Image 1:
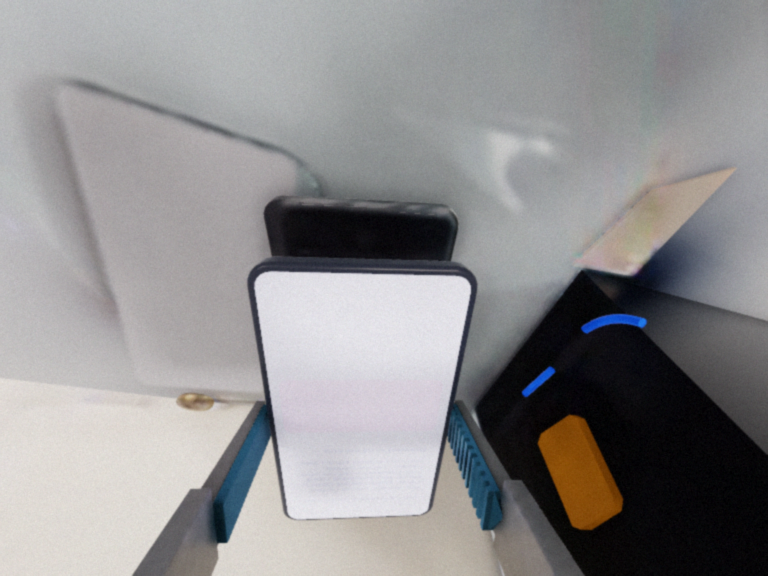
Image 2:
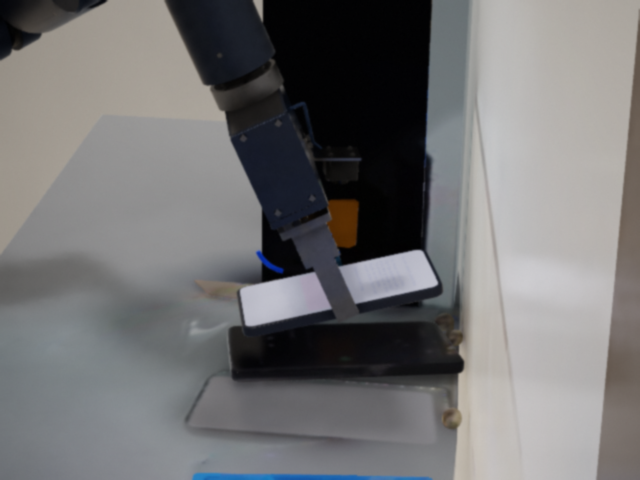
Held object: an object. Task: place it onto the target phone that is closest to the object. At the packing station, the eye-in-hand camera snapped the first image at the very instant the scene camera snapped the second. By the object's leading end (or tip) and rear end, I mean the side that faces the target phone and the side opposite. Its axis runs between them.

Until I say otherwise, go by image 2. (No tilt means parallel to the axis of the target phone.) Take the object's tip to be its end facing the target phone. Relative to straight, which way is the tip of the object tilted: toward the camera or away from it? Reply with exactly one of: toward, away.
away
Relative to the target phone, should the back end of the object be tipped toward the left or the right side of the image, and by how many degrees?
Toward the right side, 12 degrees
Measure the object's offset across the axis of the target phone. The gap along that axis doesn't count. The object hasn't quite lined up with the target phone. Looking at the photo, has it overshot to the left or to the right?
It has overshot to the left.
